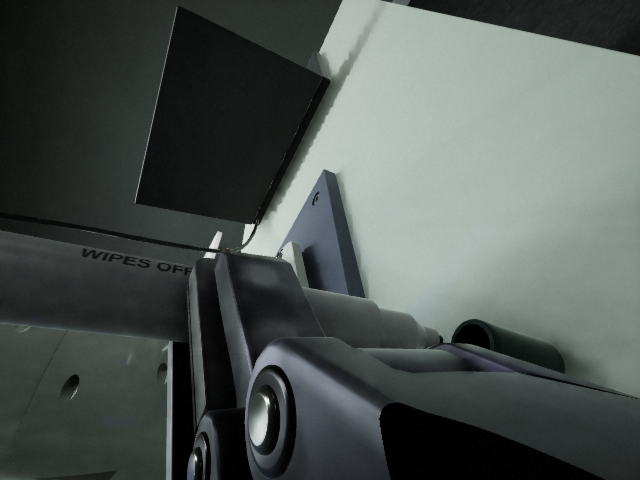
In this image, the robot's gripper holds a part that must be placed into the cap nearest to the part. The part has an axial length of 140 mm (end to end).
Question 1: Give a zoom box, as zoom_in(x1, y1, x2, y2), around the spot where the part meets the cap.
zoom_in(320, 250, 500, 430)
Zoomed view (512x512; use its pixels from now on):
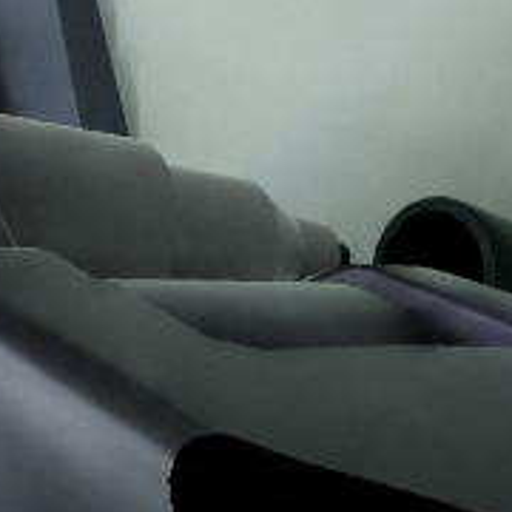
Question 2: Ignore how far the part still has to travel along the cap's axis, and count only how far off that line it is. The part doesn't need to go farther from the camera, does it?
No, it doesn't.
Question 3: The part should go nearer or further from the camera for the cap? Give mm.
Nearer, 6.0 mm.
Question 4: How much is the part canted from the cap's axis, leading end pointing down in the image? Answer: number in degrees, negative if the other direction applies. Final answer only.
-5
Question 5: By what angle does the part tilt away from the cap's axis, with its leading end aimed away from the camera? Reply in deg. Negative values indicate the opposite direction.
3
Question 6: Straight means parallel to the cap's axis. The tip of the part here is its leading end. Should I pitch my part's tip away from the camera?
No.
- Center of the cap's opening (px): (430, 273)
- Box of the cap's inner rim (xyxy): [382, 210, 484, 339]
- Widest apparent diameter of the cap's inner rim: 129 px
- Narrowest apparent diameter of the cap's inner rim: 102 px
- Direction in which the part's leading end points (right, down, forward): [0.89, 0.23, 0.40]
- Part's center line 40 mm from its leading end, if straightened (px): (38, 174)
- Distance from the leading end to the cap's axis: 0.0061 m
